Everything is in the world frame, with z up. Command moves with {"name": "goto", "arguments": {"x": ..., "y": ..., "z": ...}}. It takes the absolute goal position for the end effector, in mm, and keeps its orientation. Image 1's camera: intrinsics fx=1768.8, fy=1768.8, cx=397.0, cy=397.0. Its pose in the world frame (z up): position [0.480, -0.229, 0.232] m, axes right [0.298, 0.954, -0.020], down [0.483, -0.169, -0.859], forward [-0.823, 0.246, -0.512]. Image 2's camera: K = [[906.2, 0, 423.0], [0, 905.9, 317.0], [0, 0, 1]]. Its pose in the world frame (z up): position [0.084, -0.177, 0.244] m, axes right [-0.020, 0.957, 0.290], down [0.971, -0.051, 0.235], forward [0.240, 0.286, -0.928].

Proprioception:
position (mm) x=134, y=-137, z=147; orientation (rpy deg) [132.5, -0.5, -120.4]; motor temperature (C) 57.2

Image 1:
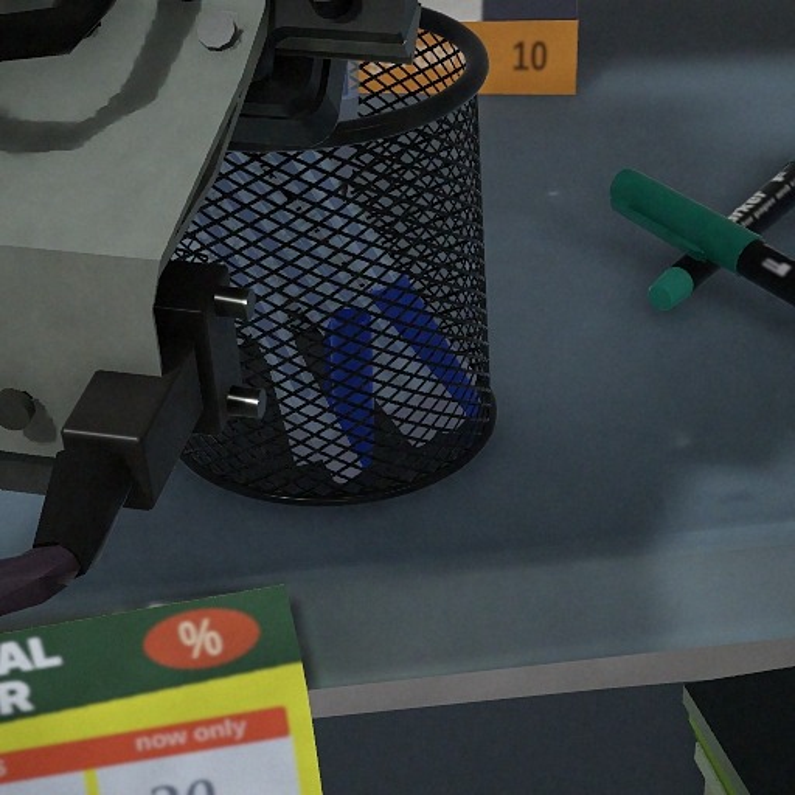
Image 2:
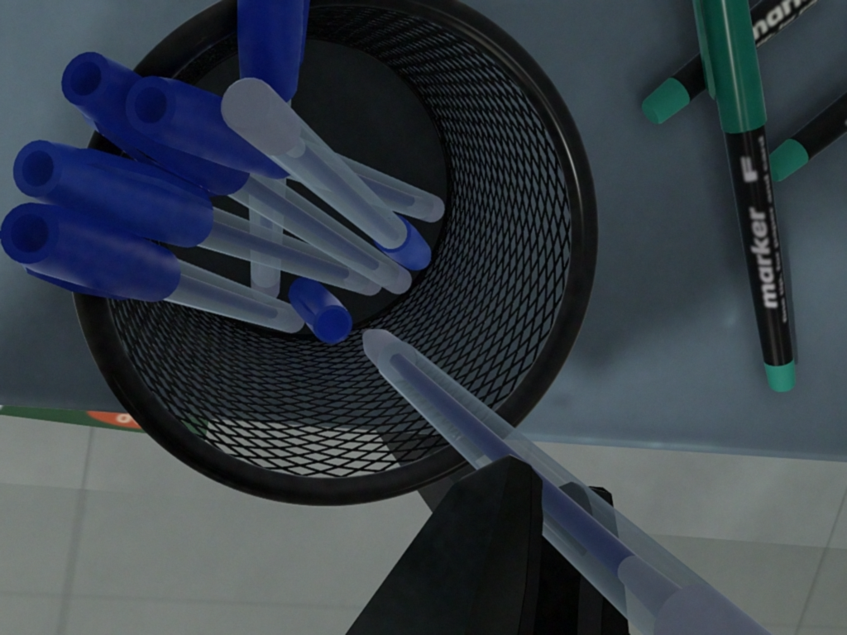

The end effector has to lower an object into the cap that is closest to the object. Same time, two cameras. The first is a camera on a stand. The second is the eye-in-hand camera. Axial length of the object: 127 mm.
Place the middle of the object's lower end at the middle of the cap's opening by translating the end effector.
{"name": "goto", "arguments": {"x": 139, "y": -138, "z": 121}}
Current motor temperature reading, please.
57.2 C
